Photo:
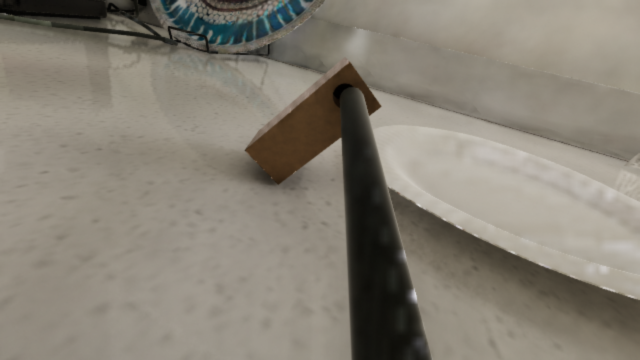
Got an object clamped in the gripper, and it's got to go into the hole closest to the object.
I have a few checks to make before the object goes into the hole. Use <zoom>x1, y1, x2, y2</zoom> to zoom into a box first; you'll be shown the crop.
<zoom>310, 70, 410, 170</zoom>
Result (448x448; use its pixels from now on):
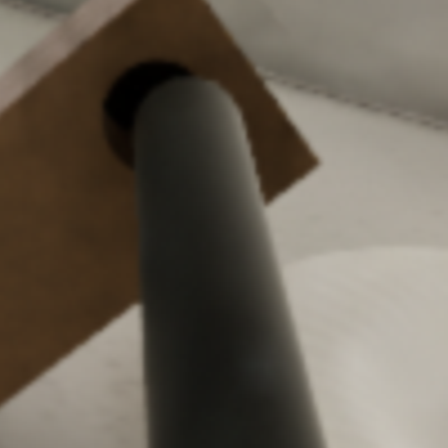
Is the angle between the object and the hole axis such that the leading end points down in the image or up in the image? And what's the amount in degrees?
Up, 7 deg
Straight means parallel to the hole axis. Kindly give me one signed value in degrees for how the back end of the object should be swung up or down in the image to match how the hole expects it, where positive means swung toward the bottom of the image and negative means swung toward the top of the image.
-7°
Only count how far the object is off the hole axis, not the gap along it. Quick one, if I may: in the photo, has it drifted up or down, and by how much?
Up, 1 mm
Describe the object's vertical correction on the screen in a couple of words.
Move it down
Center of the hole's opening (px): [157, 119]
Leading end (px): [187, 130]
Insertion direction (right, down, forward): [0.02, -0.44, 0.90]
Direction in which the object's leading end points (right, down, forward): [0.05, -0.55, 0.83]
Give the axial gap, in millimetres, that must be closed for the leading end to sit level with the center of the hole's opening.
Hard to tell from nearly end-on: roughly 5 to 19 mm. A side view would help.
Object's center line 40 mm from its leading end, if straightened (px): [241, 251]
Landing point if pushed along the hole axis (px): [179, 112]
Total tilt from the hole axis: 8 deg
